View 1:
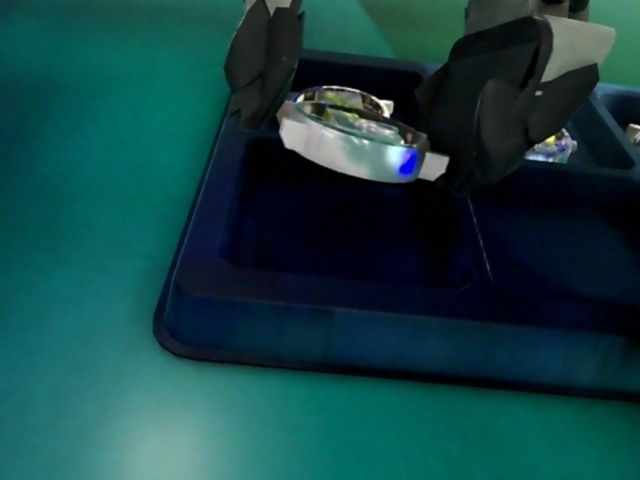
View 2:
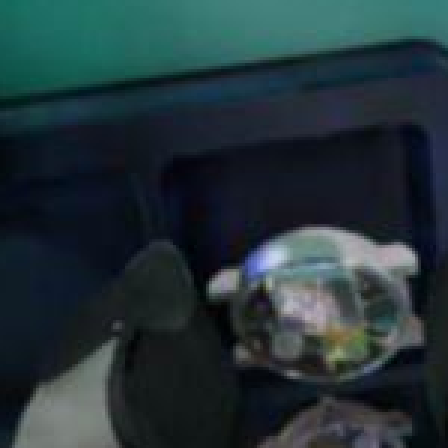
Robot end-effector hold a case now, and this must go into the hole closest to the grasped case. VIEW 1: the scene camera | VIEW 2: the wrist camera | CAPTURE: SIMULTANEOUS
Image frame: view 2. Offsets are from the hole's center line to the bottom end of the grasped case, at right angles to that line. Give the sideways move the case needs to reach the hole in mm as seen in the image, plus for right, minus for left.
-0.8 mm
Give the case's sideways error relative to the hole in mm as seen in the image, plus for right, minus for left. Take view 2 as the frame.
+0.8 mm
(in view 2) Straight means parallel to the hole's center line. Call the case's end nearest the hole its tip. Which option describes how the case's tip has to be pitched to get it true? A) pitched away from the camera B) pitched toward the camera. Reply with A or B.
A
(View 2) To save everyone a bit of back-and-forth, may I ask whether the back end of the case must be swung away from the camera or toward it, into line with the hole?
Toward
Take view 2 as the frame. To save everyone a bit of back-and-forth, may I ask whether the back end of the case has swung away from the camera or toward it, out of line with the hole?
Away
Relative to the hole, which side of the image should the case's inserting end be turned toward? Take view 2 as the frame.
Left
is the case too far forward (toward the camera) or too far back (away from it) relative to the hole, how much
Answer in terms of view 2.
too far forward, 1.2 mm
